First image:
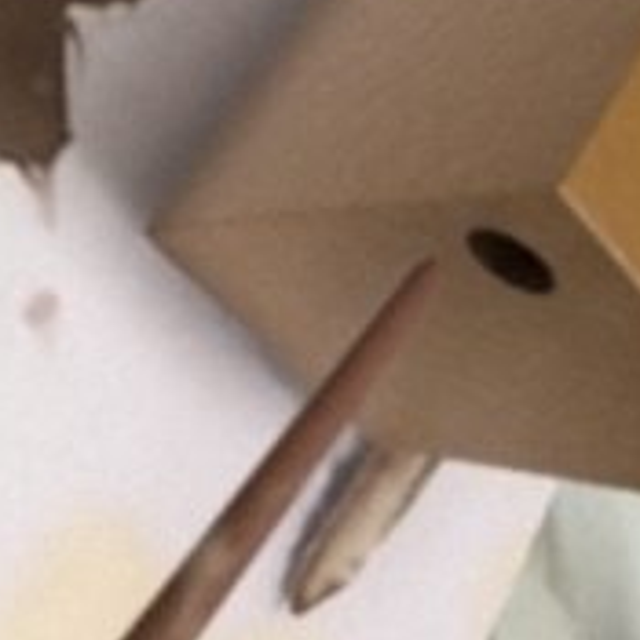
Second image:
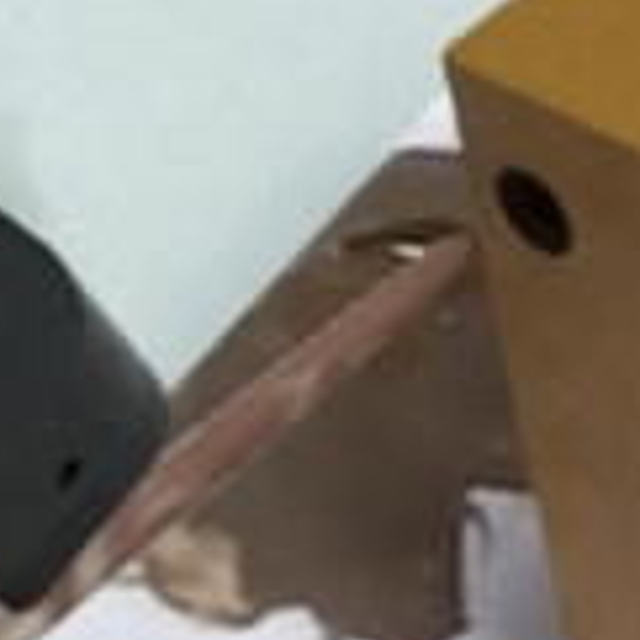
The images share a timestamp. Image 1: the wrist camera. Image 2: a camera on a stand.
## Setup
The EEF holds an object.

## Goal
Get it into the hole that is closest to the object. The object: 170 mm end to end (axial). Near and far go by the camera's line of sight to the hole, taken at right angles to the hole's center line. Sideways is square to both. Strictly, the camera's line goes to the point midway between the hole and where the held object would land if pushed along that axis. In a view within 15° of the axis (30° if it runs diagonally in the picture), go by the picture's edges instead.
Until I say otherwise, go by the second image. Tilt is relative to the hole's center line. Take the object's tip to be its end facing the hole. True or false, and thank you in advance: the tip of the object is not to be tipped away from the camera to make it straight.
False
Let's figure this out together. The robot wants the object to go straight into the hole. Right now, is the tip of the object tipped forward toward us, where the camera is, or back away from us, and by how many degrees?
Forward toward us, 3 degrees.
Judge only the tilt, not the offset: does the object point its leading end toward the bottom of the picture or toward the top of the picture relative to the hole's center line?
up
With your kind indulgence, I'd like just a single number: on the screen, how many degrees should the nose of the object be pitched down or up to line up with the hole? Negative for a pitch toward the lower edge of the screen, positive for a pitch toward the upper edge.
-2°
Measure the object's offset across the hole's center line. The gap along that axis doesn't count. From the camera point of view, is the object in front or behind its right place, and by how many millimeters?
Behind, 4.9 mm
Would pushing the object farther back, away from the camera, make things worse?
Yes
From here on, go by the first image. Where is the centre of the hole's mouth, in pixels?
[510, 261]
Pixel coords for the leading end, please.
[436, 262]
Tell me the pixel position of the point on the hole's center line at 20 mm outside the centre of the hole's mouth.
[384, 458]
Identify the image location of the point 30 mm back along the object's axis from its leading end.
[219, 560]
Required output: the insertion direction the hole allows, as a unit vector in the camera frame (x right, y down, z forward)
[0.57, -0.82, 0.07]
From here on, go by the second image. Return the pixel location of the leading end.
[467, 242]
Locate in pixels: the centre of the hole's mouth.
[533, 211]
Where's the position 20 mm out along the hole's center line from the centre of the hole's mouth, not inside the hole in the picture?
[357, 347]
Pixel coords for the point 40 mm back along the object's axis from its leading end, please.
[111, 536]
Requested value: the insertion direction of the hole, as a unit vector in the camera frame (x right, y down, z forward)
[0.68, -0.53, 0.51]
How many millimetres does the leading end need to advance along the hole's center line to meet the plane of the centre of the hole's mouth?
3.7 mm
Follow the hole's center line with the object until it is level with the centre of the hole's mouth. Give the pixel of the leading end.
[499, 217]
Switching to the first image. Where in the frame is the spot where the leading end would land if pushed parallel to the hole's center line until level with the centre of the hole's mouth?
[458, 227]
